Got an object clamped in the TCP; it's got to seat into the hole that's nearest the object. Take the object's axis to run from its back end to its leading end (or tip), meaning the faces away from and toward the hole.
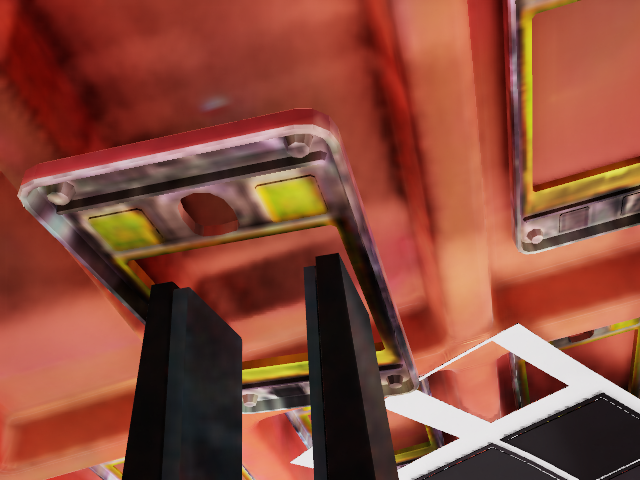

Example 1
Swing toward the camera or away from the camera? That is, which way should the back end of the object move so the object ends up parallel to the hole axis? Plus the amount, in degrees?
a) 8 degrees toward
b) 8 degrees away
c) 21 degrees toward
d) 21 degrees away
a
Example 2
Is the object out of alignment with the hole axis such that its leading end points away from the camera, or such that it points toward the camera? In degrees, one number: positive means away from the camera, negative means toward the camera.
-8
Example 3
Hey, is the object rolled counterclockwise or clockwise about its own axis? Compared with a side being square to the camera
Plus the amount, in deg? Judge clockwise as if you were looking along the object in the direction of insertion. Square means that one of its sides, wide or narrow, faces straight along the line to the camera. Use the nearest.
19 degrees counterclockwise
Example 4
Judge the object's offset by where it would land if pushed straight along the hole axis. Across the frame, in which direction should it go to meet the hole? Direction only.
right
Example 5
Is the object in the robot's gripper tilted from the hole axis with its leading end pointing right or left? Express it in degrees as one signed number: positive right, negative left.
7
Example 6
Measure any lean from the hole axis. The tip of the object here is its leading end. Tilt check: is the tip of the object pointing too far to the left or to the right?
right
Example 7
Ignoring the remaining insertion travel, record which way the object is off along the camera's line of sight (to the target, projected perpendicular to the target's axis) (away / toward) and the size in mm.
Away, 2.3 mm
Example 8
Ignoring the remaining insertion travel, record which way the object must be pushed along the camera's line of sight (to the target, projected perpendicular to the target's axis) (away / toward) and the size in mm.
Toward, 2.3 mm
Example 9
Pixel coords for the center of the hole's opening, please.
(280, 229)
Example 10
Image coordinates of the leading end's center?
(267, 296)
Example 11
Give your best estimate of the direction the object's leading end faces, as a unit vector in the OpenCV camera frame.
[-0.03, -0.81, 0.59]
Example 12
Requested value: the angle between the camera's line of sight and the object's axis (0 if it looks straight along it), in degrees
59
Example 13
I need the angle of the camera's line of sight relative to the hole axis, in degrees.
45
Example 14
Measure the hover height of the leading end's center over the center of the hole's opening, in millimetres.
16.0
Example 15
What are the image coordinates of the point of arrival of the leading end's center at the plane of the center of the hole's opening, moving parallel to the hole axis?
(261, 239)
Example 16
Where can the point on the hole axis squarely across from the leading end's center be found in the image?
(288, 286)
